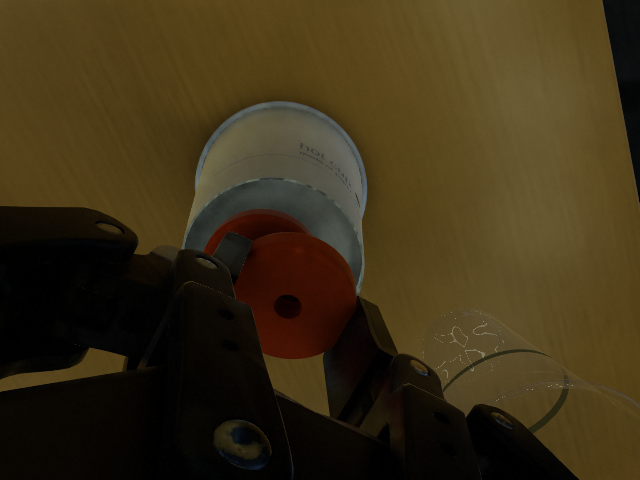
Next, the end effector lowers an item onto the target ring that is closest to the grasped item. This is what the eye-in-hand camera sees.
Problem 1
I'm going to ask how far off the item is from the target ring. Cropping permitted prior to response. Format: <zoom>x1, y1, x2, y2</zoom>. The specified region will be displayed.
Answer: <zoom>180, 60, 530, 410</zoom>
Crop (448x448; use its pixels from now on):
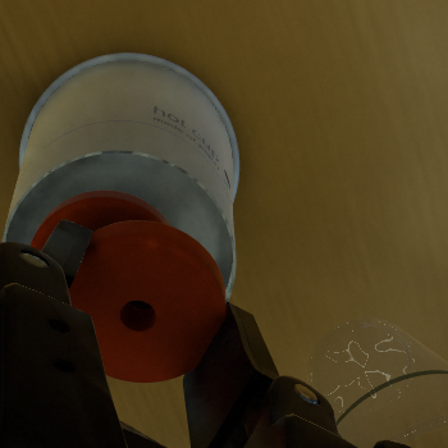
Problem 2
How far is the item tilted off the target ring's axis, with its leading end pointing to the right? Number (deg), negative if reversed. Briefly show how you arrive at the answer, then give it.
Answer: Leading end at [143, 292]
10 mm back along its center line: [137, 316]
If it were straight, that would be at [142, 311]
The difference has a component of 4.4 px to the left
At about 4.69 px/mm, that's 4.4 / 4.69 = 0.9 mm
Its back end leans asin(0.9 / 10) = 5° that way, so its leading end points to the right
=> 5
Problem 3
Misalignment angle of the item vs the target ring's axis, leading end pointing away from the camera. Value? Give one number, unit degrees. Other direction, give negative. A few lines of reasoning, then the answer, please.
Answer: Leading end at [143, 292]
10 mm back along its center line: [137, 316]
If it were straight, that would be at [142, 311]
The difference has a component of 6.1 px further from the camera
At about 4.28 px/mm, that's 6.1 / 4.28 = 1.4 mm
Its back end leans asin(1.4 / 10) = 8° that way, so its leading end points nearer to the camera
=> -8
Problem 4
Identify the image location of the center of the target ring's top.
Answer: [104, 275]
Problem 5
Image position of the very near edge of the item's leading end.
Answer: [150, 218]
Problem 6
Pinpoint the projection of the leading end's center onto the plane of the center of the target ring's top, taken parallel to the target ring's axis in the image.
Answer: [143, 277]
